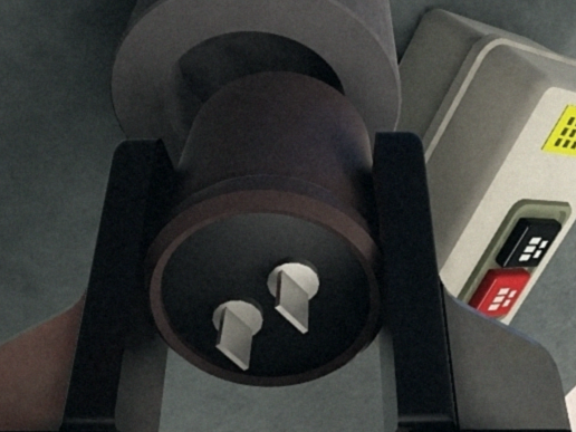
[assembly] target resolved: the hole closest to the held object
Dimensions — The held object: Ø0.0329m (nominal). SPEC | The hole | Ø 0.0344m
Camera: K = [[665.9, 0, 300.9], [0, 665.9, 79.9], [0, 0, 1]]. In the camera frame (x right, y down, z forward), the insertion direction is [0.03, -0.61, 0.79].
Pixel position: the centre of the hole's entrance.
(255, 107)
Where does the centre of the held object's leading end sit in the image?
(279, 150)
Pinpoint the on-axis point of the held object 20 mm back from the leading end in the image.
(273, 215)
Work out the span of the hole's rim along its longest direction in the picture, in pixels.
183
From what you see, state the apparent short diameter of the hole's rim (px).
140
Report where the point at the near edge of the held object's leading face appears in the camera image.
(289, 68)
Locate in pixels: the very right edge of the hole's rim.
(345, 117)
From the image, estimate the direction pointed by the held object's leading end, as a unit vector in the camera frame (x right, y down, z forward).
[0.02, -0.41, 0.91]
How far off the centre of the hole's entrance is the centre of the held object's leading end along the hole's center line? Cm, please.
0.7 cm
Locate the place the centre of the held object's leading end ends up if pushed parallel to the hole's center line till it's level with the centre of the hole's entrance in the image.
(281, 123)
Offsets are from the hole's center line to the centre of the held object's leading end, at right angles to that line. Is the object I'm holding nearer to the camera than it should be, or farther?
It's farther than it should be.
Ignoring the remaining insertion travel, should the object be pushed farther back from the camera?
No.
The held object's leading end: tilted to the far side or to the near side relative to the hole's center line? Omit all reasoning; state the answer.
far side
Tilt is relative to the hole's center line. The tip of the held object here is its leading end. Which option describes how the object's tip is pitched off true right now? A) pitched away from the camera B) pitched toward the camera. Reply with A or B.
A
